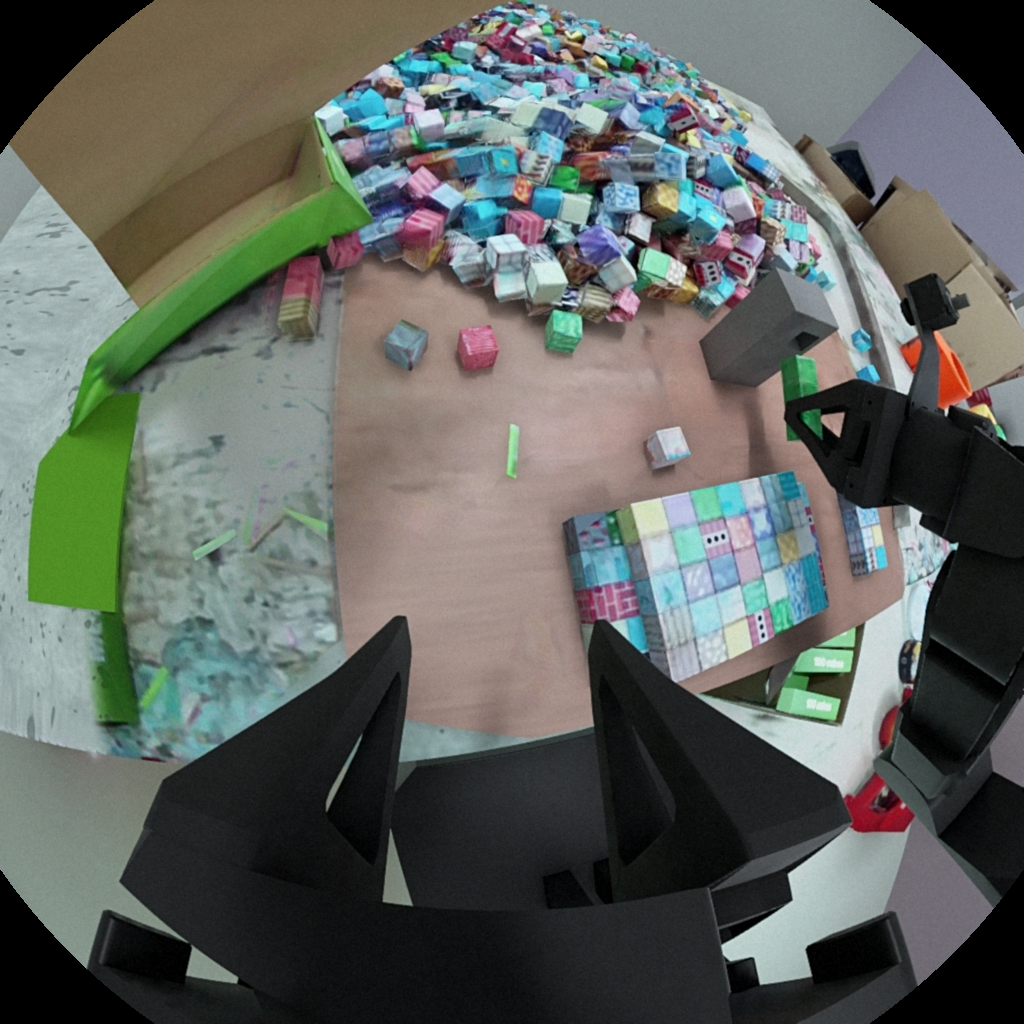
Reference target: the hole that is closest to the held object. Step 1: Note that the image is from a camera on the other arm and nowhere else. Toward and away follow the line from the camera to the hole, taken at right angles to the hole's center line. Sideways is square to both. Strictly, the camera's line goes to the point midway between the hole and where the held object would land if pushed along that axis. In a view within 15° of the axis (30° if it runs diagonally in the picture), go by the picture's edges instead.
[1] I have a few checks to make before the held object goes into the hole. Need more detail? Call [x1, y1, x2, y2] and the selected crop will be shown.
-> [710, 320, 850, 460]
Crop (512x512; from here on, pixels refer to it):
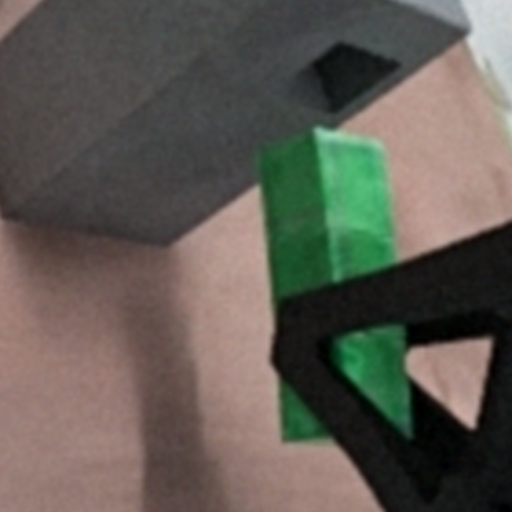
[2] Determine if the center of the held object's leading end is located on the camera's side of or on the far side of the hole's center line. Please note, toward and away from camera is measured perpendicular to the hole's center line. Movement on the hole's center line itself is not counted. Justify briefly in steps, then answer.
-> Leading end at [318, 145], hole at [337, 79]
Gap along the axis ≈ 10.0 mm
Pushed straight in, it lands at [303, 103]
Its miss has a component of 11.8 px away from the camera
Scale that way ≈ 2.24 px/mm
Offset = 11.8 / 2.24 = 5.3 mm
So: Far side
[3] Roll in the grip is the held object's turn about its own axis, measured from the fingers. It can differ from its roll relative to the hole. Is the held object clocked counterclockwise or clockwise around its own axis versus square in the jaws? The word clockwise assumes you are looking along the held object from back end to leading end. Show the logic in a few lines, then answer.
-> Across its leading end, its midline runs from [287, 155] to [351, 134]
Square in the fingers, that would run from [283, 154] to [355, 135]
So it's rolled about 7° counterclockwise
So: Counterclockwise
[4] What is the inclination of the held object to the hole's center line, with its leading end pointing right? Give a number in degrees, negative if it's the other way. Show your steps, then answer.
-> Leading end at [318, 145]
30 mm back along its center line: [335, 291]
If it were straight, that would be at [364, 279]
The difference has a component of 31.8 px left
At about 4.69 px/mm, that's 31.8 / 4.69 = 6.8 mm
Its back end leans asin(6.8 / 30) = 13° that way, so its leading end points right
So: 13
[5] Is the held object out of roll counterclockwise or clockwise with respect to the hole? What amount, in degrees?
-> 7 deg counterclockwise
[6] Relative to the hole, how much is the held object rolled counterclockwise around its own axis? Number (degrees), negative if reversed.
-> 7
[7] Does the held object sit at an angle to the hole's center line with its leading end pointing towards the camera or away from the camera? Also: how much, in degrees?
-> 10 deg towards
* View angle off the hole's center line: 63 deg
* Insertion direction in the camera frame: [-0.08, -0.97, 0.21]
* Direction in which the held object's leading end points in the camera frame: [-0.04, -1.00, -0.07]
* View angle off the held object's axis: 76 deg
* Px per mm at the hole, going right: 4.6
